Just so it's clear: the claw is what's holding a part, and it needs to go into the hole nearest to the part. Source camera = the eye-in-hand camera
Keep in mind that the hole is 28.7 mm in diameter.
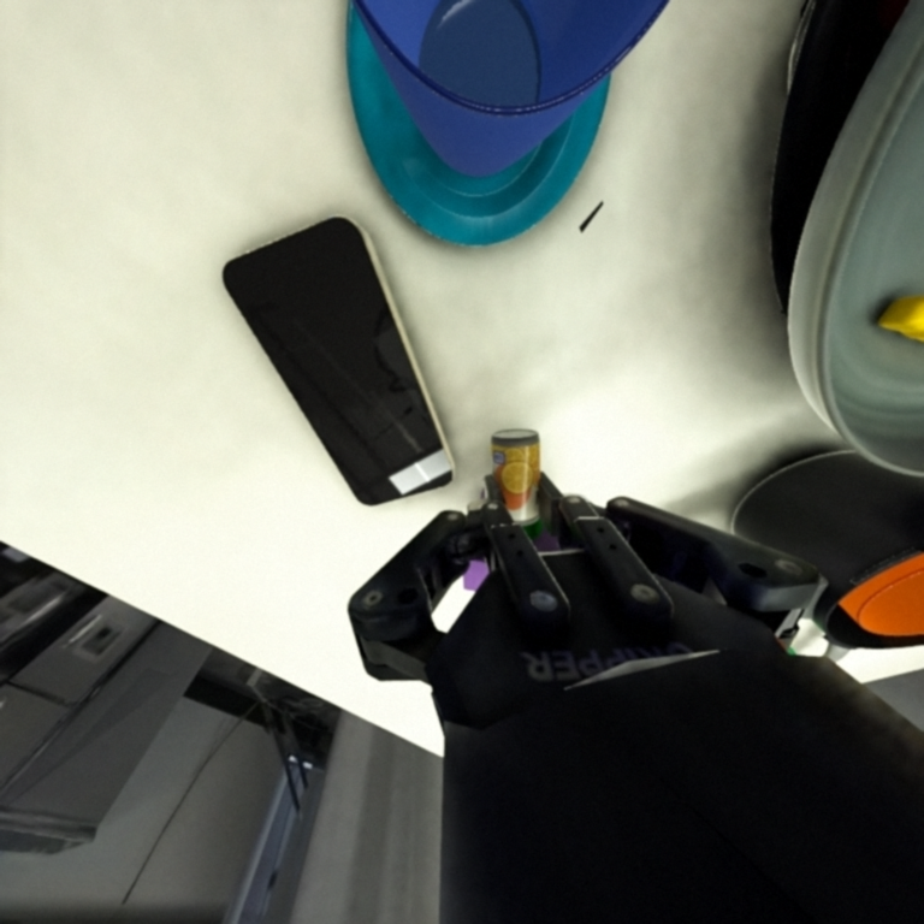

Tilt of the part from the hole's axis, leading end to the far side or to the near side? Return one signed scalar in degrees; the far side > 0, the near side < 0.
-12

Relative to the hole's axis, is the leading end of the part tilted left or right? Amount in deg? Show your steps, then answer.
Leading end at [516, 515]
50 mm back along its center line: [514, 434]
If it were straight, that would be at [521, 441]
The difference has a component of 7.2 px left
At about 1.88 px/mm, that's 7.2 / 1.88 = 3.8 mm
Its back end leans asin(3.8 / 50) = 4° that way, so its leading end points right
Answer: 4 deg right

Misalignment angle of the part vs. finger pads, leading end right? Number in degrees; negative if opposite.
0

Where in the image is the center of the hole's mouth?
[515, 523]

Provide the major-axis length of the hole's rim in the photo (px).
47

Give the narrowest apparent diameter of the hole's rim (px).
31

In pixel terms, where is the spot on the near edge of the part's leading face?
[515, 526]

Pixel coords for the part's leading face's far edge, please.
[517, 505]

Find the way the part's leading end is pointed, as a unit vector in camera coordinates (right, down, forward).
[0.07, 0.96, 0.28]

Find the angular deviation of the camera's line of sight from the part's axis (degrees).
62

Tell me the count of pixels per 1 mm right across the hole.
1.6

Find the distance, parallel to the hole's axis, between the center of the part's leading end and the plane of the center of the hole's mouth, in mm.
6.6 mm

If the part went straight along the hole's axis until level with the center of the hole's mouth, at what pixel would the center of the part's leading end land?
[516, 523]

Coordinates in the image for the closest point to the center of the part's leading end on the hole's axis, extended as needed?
[516, 515]

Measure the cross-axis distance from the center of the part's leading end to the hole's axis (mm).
0.2
